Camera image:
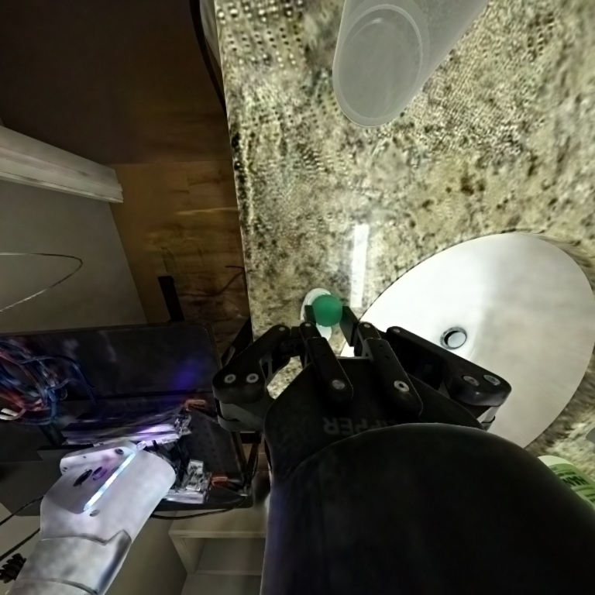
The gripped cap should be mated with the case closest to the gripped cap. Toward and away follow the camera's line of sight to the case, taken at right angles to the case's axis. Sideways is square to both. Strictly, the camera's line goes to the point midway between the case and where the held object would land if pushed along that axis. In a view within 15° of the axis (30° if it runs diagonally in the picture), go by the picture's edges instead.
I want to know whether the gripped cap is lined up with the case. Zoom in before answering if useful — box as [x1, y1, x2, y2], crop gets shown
[270, 250, 370, 350]
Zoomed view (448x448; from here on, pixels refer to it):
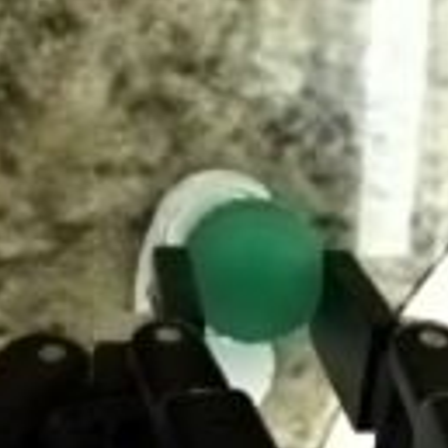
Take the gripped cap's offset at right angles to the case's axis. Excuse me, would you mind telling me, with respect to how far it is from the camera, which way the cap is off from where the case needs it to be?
Too far from the camera
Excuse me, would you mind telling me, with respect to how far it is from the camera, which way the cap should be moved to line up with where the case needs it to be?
Nearer the camera
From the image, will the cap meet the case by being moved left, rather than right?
Yes
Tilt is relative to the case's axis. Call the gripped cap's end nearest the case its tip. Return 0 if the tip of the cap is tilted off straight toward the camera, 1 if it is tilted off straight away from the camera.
1
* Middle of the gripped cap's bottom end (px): (249, 266)
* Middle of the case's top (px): (220, 243)
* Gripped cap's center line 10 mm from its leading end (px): (255, 280)
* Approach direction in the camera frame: [0.01, -0.31, 0.95]
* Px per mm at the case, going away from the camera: 4.1
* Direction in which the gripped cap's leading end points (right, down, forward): [0.04, -0.21, 0.98]
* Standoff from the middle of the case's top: 5.8 mm
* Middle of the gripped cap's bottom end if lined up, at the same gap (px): (223, 252)
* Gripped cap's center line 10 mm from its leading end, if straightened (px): (256, 284)
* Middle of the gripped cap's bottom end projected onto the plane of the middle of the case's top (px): (245, 257)
